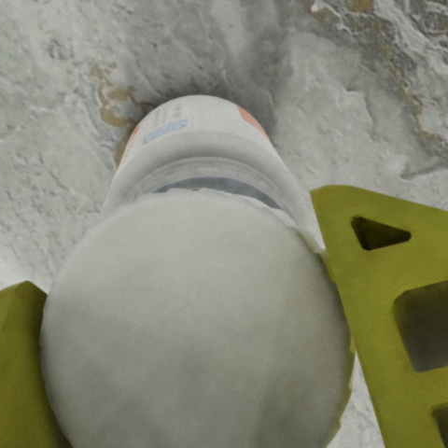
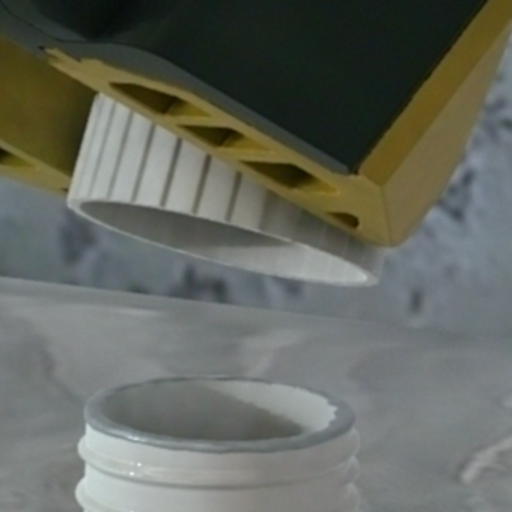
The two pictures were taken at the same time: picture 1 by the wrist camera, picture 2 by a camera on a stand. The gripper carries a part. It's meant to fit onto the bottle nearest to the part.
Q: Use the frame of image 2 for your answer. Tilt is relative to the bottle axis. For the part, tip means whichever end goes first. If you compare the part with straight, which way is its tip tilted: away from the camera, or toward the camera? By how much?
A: Toward the camera, 21 degrees
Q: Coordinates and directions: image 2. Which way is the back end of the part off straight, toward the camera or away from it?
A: Away from the camera, by 21°.
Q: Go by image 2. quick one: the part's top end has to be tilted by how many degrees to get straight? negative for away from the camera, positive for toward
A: +21°
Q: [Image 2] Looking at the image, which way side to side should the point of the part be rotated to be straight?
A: Right
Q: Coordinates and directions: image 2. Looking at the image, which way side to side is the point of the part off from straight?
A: Left
